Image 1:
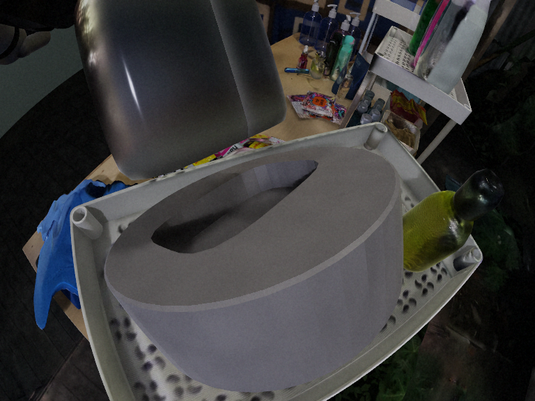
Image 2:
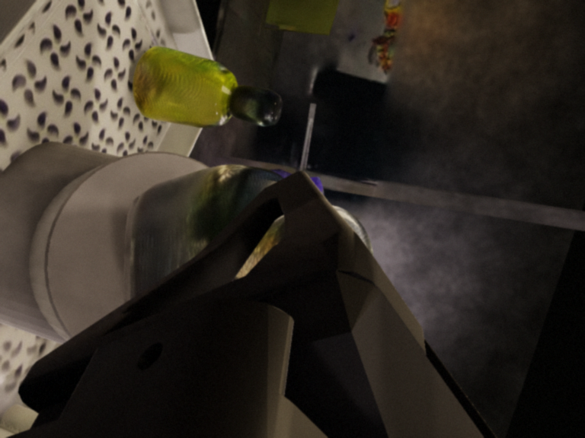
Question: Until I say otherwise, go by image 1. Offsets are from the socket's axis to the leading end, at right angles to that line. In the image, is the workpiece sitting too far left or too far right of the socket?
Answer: Left
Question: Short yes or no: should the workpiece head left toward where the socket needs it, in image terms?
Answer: No
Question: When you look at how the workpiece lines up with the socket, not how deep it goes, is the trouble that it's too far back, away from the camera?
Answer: Yes
